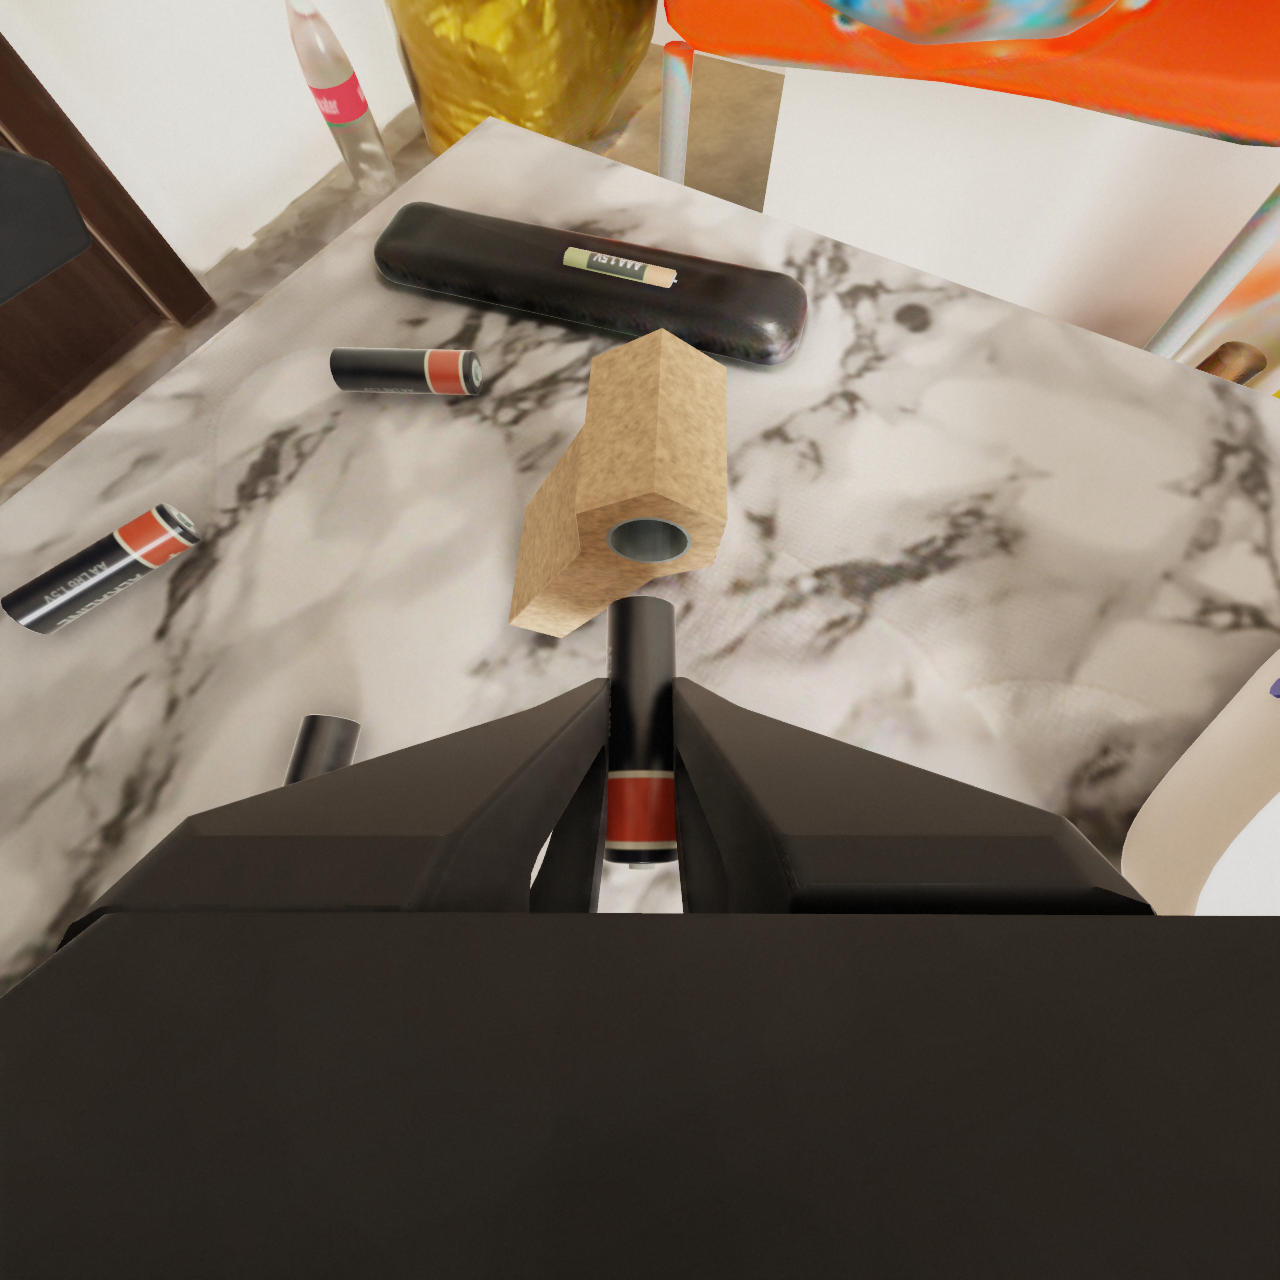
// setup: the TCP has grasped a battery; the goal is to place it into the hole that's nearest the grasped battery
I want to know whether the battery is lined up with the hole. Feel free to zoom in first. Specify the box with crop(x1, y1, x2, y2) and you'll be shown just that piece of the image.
crop(400, 400, 870, 870)
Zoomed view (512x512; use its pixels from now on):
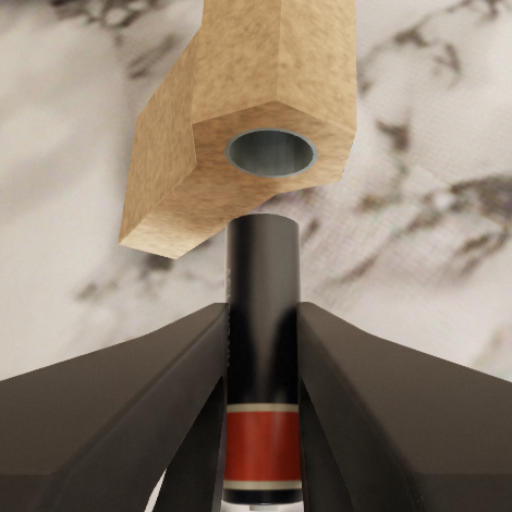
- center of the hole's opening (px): [271, 154]
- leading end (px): [262, 225]
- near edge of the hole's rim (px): [272, 130]
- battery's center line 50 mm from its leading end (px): [263, 510]
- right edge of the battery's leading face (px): [299, 225]
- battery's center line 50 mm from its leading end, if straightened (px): [246, 511]
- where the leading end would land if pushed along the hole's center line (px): [265, 178]
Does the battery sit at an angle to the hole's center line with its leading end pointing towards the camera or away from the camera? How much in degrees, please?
towards, 4 degrees
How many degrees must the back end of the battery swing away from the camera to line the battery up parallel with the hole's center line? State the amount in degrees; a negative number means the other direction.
-4
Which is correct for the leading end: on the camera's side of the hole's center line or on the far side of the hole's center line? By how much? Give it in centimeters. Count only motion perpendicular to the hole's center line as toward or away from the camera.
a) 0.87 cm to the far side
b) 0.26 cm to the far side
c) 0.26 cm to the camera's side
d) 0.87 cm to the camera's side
a
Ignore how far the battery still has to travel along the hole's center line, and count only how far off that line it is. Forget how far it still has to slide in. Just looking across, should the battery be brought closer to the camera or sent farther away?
closer
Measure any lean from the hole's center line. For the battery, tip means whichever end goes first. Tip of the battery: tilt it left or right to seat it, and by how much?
Right by 3°
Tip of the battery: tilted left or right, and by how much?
Left by 3°
